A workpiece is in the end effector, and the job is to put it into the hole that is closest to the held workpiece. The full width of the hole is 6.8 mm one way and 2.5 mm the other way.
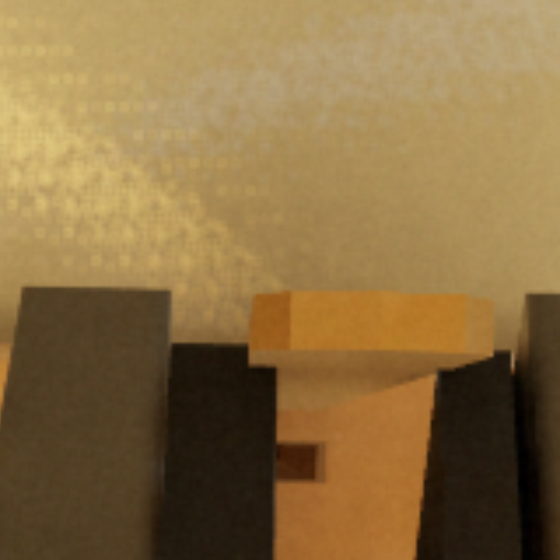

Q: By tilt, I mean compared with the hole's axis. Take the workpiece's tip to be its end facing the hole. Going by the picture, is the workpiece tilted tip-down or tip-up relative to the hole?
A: tip-down
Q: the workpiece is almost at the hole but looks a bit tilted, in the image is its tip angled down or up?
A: its tip is angled down.
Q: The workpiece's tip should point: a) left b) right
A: a
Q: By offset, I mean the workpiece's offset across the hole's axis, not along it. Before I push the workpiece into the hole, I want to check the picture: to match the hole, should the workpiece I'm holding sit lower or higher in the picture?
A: lower
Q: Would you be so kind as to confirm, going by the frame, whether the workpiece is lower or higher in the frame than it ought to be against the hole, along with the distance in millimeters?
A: Higher, 4 mm
